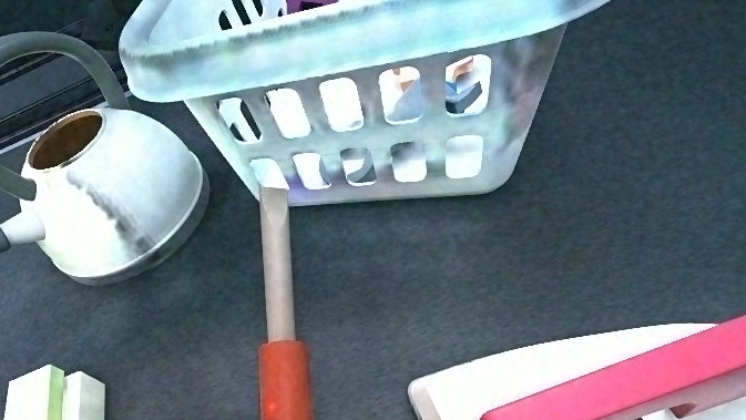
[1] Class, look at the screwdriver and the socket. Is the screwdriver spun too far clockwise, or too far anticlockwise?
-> clockwise

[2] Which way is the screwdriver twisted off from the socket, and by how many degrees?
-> Clockwise, 12°

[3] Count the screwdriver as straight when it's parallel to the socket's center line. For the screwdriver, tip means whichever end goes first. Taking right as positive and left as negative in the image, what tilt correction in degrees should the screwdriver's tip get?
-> 13°

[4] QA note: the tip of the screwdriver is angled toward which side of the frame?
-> Left

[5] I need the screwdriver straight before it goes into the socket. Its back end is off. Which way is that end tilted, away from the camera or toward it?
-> Away from the camera.
